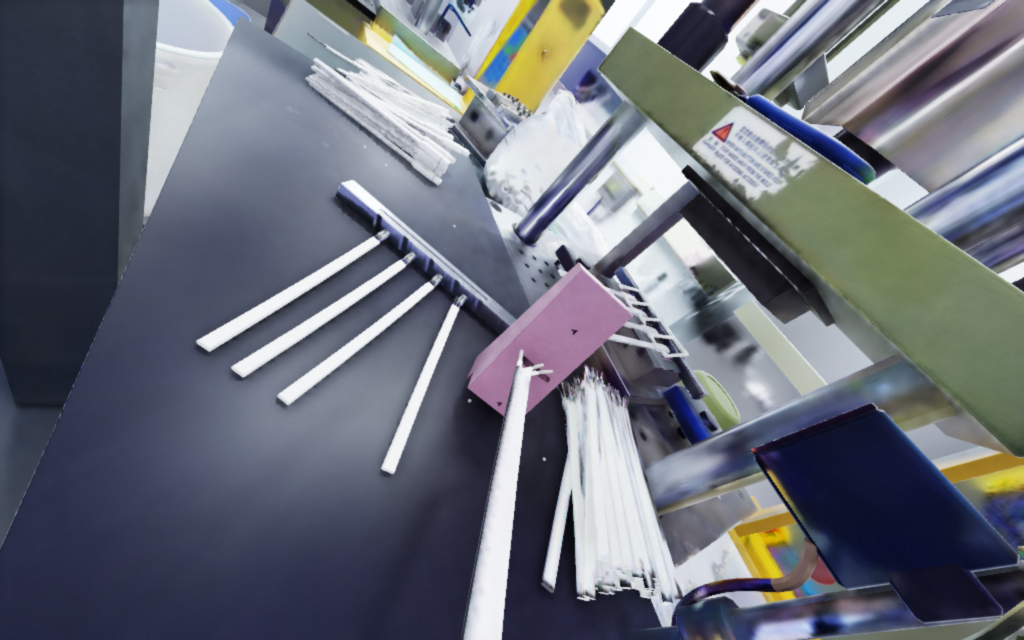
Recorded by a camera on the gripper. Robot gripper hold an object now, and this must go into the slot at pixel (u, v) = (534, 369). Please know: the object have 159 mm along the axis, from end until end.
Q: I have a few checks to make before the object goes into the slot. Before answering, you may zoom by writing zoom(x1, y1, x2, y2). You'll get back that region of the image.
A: zoom(470, 250, 680, 460)
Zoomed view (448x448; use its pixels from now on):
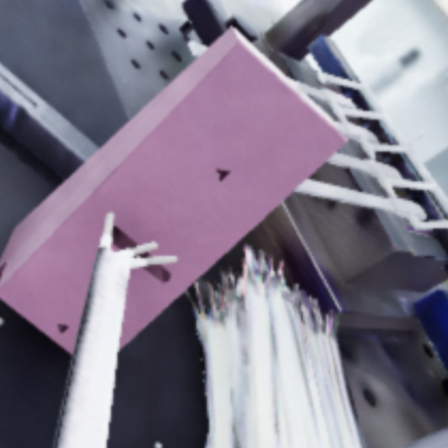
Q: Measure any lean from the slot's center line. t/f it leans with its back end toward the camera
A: false
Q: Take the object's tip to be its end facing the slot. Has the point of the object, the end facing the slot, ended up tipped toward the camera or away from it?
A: Toward the camera
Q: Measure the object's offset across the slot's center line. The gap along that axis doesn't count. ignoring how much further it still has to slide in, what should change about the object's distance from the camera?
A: make it farther
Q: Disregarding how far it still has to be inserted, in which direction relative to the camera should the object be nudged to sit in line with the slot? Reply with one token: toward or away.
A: away
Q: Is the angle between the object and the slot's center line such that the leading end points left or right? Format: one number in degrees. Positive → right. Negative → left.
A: 1.0
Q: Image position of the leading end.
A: (142, 237)
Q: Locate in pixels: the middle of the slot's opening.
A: (138, 254)
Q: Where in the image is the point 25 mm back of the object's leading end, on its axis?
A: (139, 287)
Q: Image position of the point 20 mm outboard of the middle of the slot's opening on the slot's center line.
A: (136, 288)
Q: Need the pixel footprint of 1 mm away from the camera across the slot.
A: 2.9
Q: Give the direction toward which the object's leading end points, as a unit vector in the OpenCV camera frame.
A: [0.10, -0.36, 0.93]
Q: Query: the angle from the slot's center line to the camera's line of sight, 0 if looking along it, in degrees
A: 27.9
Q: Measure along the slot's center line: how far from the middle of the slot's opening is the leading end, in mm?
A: 21 mm
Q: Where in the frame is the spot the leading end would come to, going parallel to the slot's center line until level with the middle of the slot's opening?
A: (143, 205)
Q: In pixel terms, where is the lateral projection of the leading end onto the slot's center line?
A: (136, 291)
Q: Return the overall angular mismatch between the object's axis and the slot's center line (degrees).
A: 1.8
